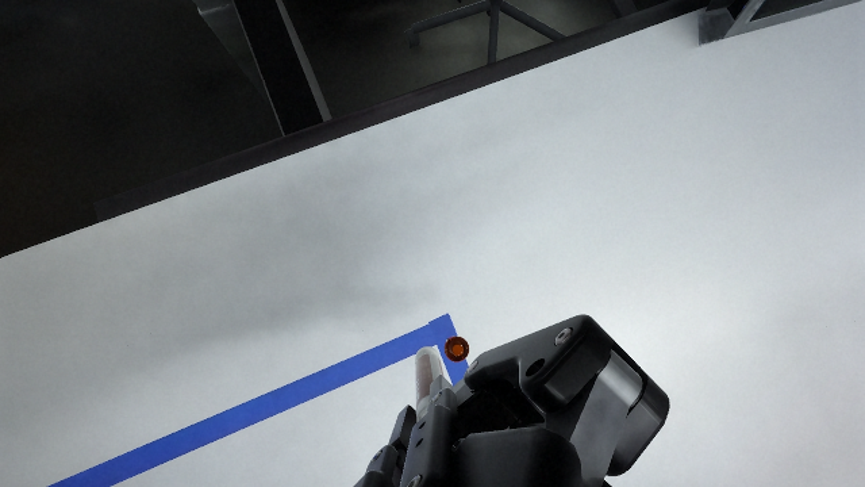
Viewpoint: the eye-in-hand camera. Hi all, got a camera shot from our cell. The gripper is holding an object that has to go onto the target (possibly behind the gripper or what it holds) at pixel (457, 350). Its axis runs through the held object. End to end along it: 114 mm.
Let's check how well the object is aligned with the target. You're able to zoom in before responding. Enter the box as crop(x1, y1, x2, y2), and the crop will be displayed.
crop(360, 290, 500, 430)
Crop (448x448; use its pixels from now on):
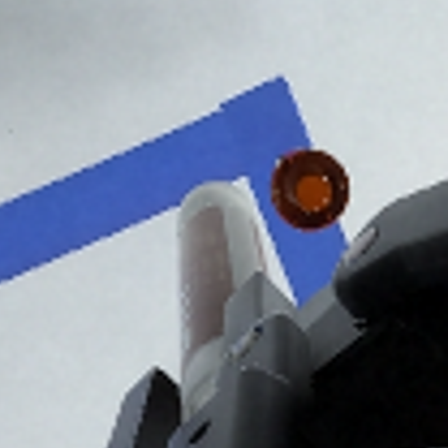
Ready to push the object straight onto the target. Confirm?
Not yet. Tilt the object's rear end 8 degrees up in the image, pivoting on its leading end. Shift the object 22.9 mm right and 4.7 mm up in the image. Then slide it straight on.
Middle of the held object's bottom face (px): (216, 220)
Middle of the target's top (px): (313, 193)
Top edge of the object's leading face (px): (216, 180)
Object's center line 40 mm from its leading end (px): (224, 287)
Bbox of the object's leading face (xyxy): [176, 180, 255, 260]
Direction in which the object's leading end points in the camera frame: [-0.06, 0.02, 1.00]
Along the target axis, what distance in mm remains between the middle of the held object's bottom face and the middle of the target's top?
Hard to tell from nearly end-on: probably 1 to 29 mm. A side view would settle it.
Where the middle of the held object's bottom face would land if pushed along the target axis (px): (215, 214)
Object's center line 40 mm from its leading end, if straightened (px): (224, 257)
